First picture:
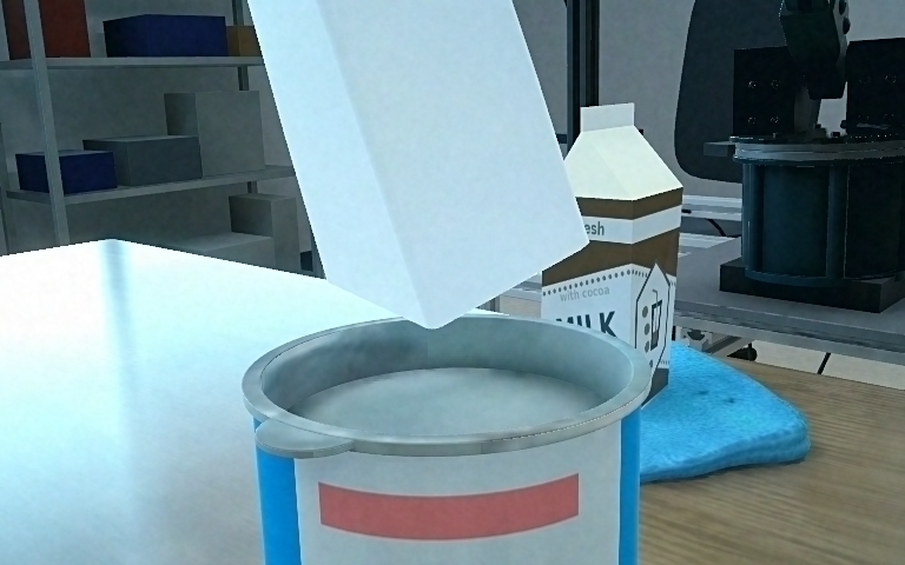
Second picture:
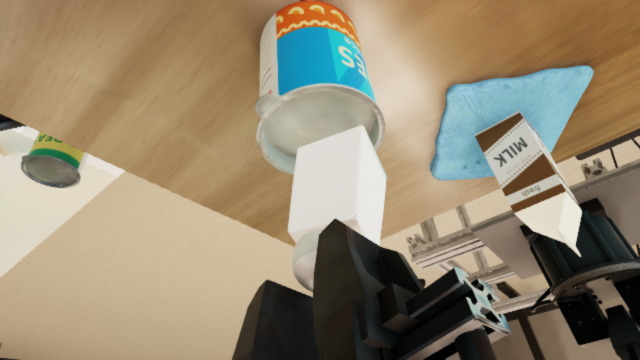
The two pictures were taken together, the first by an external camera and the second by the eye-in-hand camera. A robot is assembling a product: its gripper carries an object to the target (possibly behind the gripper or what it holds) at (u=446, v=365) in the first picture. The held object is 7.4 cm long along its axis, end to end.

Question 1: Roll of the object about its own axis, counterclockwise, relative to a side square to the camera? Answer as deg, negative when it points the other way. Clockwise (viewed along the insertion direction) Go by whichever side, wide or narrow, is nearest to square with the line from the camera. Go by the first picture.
+27.4
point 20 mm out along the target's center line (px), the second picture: (325,167)
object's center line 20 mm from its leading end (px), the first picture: (418,158)

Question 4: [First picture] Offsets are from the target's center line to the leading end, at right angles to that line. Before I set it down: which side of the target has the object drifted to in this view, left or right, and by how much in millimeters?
Right, 1.4 millimeters

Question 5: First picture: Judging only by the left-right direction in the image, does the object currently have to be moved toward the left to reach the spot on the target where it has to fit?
Yes
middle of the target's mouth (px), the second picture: (321,137)
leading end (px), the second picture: (341,162)
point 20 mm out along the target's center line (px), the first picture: (442,247)

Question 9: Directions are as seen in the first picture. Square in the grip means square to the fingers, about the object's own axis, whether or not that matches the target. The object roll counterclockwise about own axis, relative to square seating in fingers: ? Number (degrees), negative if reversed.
-31.1

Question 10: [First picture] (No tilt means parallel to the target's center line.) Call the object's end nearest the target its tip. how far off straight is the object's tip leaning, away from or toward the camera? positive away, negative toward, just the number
+12.9°

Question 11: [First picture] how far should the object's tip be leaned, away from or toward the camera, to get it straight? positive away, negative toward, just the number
-12.9°
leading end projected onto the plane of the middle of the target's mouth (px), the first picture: (453,349)
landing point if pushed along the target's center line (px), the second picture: (337,140)

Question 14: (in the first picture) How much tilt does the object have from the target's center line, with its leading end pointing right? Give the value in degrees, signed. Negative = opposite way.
+13.8

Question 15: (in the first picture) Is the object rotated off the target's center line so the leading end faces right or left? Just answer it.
right
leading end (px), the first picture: (451,265)
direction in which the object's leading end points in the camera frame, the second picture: [0.10, -0.60, 0.80]
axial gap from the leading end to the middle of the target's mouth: 15.2 mm

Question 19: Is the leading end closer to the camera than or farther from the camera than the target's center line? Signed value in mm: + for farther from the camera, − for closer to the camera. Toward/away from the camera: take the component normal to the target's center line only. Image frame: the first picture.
+8.8

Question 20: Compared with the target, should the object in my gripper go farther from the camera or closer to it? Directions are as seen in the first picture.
It should go closer to the camera.

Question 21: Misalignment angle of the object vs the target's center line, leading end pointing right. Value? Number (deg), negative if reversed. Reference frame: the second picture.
+8.5

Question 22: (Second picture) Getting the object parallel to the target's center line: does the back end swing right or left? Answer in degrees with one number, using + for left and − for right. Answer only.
-8.5

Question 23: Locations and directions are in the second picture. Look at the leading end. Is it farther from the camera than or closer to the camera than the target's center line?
farther

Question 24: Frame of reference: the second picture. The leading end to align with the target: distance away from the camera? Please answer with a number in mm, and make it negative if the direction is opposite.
-3.6
